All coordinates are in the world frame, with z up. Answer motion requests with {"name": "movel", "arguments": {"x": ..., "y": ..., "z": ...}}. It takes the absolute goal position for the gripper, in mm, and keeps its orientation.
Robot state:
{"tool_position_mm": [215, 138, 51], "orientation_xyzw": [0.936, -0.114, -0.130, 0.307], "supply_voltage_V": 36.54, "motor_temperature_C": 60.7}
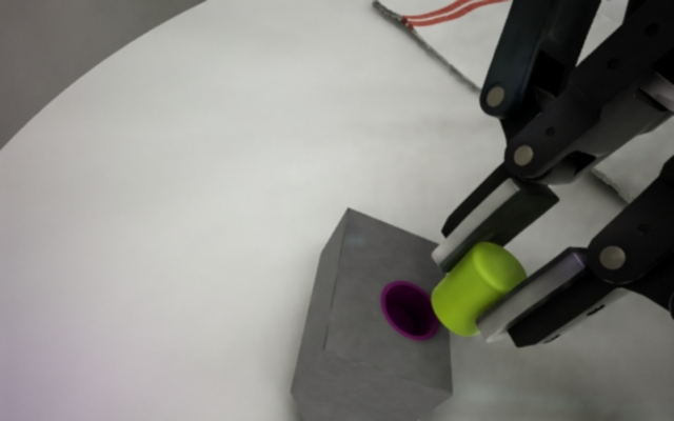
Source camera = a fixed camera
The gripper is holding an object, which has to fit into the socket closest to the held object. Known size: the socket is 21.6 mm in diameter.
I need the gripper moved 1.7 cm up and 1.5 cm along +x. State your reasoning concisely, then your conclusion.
Now at [215, 138, 51]
Move by [15, 0, 17]
x: 215 + 15 = 230
y: 138 + 0 = 138
z: 51 + 17 = 68
Answer: {"name": "movel", "arguments": {"x": 230, "y": 138, "z": 68}}
